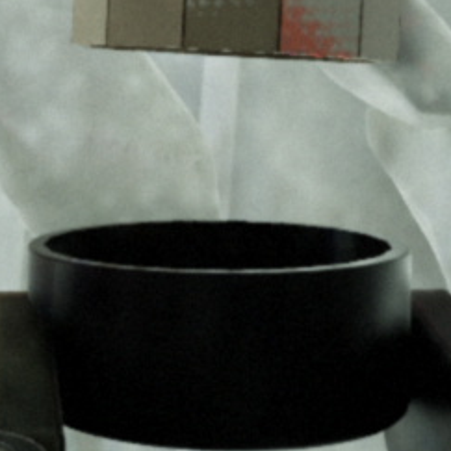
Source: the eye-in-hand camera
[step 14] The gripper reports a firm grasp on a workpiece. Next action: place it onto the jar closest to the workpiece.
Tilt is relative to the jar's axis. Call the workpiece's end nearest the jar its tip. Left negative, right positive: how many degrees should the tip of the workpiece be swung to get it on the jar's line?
5°
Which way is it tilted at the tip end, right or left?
left
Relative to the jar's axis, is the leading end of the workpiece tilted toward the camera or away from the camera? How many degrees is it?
Toward, 1 degree
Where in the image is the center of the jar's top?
(231,55)
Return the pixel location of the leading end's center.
(214,242)
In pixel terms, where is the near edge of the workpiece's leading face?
(211,273)
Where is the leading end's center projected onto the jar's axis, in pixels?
(219,240)
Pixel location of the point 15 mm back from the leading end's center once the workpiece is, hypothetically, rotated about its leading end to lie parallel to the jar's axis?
(206,368)
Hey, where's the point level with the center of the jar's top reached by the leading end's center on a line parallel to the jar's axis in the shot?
(225,54)
